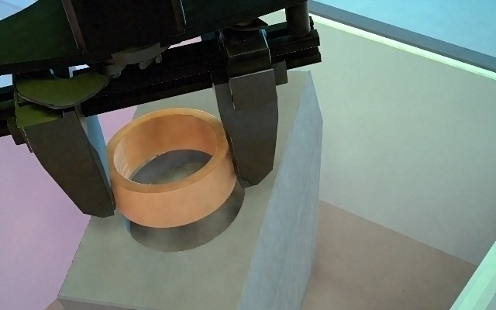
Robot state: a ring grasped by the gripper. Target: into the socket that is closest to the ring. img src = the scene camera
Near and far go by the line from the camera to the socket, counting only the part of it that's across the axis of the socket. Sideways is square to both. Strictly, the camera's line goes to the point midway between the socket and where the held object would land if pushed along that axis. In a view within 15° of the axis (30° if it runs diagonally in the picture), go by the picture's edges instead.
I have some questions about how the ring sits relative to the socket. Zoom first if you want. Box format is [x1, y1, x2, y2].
[50, 50, 260, 260]
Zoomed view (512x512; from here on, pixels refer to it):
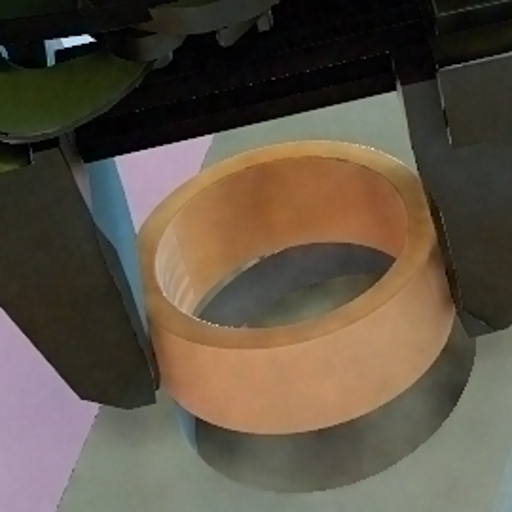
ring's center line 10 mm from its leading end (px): x=289, y=268
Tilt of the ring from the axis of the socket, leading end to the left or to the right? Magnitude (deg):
8 degrees left
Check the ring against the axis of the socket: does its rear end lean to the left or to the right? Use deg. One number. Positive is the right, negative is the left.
8
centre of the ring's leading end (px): x=304, y=324
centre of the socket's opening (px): x=323, y=358
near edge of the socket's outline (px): x=378, y=473
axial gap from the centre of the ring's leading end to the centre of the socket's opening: 7.5 mm
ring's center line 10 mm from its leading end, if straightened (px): x=282, y=278
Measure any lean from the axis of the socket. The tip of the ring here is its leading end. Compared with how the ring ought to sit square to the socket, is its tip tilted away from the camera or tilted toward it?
Toward it
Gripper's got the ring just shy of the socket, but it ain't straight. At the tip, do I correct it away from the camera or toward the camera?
Away
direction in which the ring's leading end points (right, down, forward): [0.15, 0.74, 0.65]
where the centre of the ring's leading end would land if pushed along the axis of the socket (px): x=320, y=357
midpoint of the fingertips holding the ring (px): x=300, y=309
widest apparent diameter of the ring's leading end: 308 px
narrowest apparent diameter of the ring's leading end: 202 px
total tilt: 11 degrees
